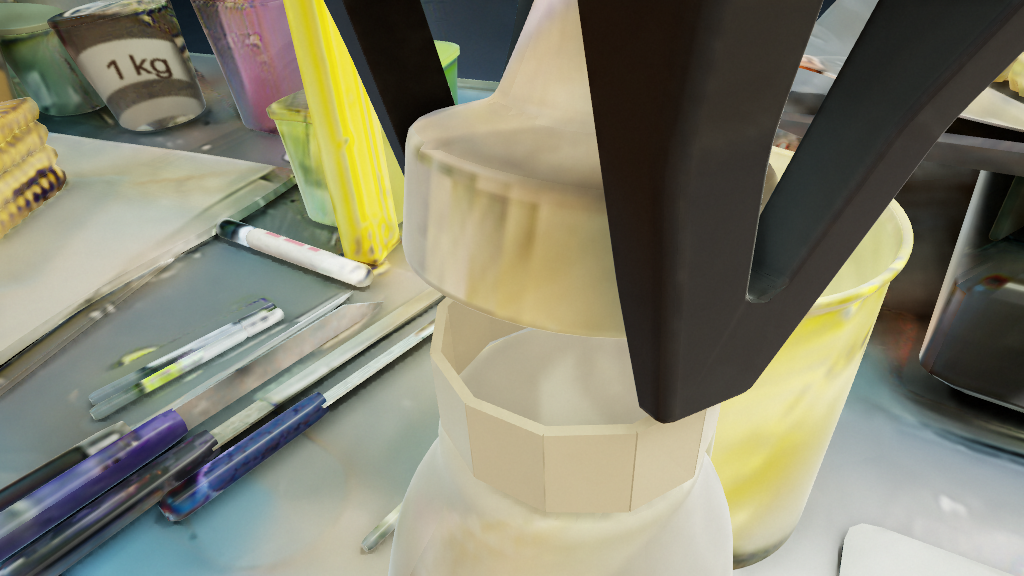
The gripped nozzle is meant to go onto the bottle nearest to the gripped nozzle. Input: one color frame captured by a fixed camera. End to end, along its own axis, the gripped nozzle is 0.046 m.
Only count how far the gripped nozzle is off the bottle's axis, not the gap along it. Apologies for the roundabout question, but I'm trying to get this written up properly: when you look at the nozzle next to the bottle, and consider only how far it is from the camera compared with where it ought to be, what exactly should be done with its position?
Move it closer to the camera
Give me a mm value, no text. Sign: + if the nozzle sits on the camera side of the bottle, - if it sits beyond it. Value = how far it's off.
-4.7
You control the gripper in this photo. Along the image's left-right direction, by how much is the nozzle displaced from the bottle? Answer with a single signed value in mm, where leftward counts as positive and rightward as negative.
+0.9 mm
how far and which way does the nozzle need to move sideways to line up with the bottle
0.9 mm right
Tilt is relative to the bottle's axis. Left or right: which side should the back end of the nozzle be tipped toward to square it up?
Left
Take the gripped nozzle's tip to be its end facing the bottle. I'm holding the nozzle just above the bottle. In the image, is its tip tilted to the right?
No
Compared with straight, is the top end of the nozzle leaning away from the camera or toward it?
Away
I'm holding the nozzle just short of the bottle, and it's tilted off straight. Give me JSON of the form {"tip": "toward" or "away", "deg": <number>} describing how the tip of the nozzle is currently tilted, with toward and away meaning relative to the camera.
{"tip": "toward", "deg": 10.3}
